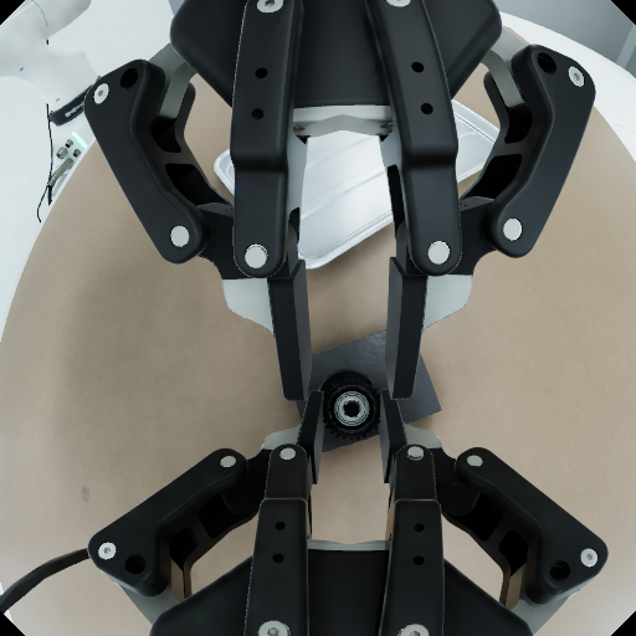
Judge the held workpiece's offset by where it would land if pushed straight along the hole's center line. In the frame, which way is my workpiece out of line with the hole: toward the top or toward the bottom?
bottom
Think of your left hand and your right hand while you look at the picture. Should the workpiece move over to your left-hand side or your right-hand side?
It should move over to the left-hand side.
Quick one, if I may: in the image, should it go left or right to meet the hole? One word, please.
left
